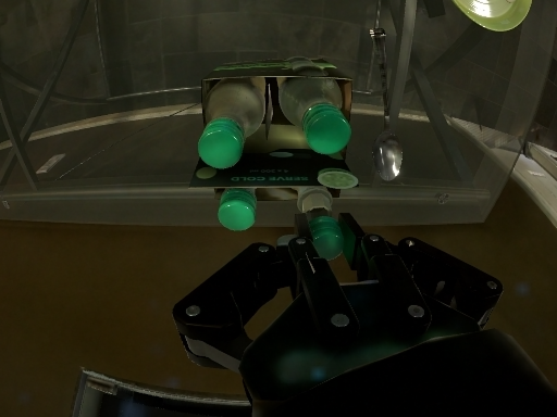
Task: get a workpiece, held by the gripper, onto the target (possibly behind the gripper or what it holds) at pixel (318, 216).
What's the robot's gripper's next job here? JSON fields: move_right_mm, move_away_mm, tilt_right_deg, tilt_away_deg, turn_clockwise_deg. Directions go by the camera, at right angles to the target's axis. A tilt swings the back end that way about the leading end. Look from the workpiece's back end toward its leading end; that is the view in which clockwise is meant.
{"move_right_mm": -0.2, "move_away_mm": -4.4, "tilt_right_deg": -1, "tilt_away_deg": 3, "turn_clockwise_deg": 0}
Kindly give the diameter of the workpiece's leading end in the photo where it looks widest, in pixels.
38
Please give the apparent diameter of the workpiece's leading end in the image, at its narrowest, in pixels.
28
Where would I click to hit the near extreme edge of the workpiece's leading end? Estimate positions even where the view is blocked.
(318, 216)
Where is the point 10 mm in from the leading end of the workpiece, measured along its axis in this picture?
(323, 241)
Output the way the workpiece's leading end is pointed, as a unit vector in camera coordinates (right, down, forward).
[-0.03, -0.60, 0.80]
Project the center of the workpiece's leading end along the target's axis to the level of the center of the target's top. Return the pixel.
(319, 221)
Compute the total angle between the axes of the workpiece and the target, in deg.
3
